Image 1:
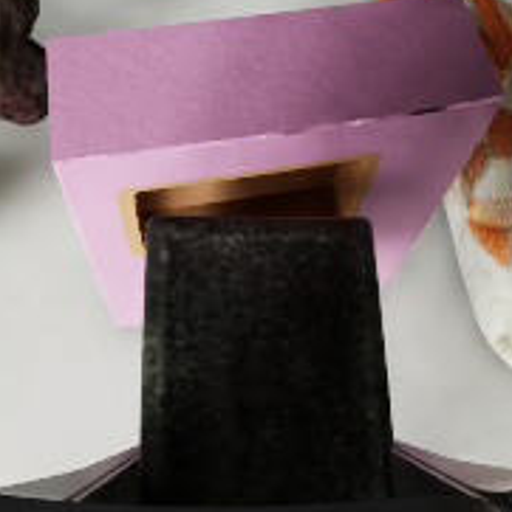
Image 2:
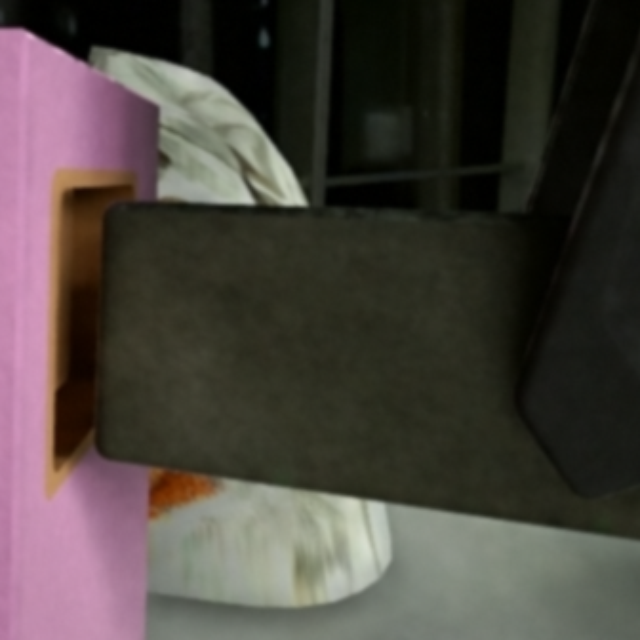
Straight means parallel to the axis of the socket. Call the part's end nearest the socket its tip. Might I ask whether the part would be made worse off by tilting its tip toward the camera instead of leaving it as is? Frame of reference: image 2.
No
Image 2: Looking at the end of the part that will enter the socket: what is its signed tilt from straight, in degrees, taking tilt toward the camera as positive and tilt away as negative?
-9°
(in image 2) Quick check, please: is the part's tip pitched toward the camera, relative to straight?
No
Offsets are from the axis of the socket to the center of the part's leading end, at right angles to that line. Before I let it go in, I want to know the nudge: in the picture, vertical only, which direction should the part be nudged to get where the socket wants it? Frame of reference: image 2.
Up
